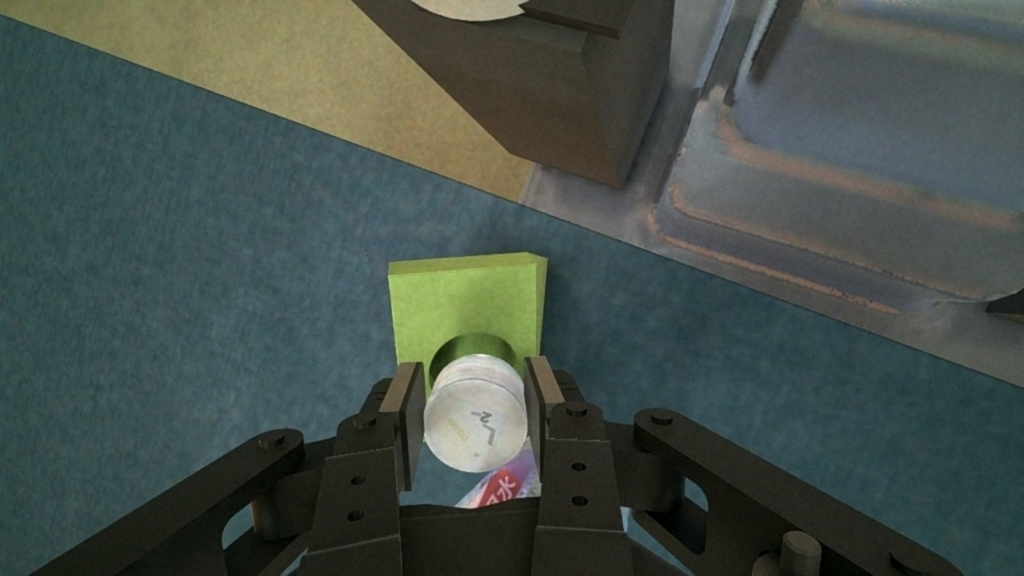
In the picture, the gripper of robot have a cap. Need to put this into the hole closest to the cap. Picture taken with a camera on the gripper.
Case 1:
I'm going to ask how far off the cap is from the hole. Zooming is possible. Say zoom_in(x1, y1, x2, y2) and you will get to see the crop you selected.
zoom_in(380, 300, 570, 490)
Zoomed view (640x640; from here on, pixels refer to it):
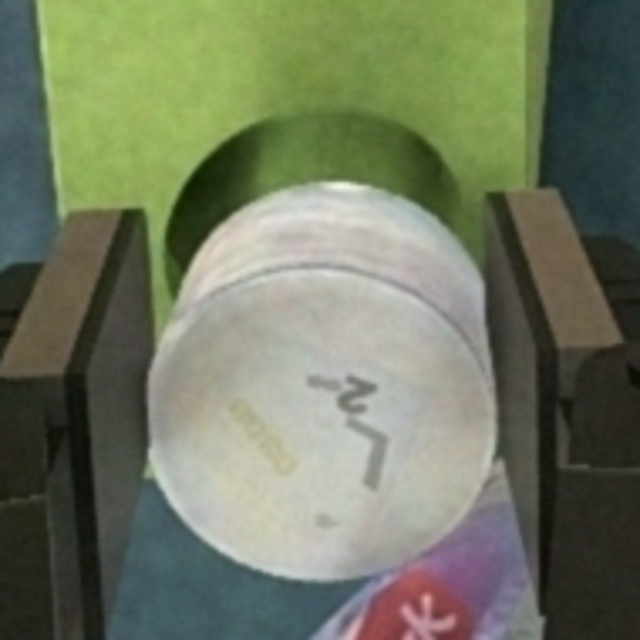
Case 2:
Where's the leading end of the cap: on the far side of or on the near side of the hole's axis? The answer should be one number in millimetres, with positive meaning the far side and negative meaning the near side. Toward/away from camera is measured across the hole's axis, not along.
1.7
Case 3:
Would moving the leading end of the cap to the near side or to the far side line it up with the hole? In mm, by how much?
1.7 mm to the near side
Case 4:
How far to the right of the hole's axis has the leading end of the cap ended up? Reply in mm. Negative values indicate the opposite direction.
-0.6
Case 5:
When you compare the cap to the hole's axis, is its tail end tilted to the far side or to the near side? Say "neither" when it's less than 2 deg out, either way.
Near side
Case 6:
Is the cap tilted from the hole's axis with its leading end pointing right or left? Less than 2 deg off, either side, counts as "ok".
Right
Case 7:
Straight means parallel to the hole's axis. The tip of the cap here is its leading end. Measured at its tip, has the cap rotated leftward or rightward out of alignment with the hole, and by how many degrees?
Rightward, 11°
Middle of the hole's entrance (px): [318, 246]
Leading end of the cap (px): [335, 324]
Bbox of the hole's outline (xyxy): [164, 107, 466, 377]
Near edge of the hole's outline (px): [279, 113]
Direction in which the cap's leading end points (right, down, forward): [0.00, -0.24, 0.97]
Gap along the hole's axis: 13.5 mm
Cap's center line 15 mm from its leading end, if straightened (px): [359, 408]
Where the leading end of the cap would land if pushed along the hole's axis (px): [316, 260]
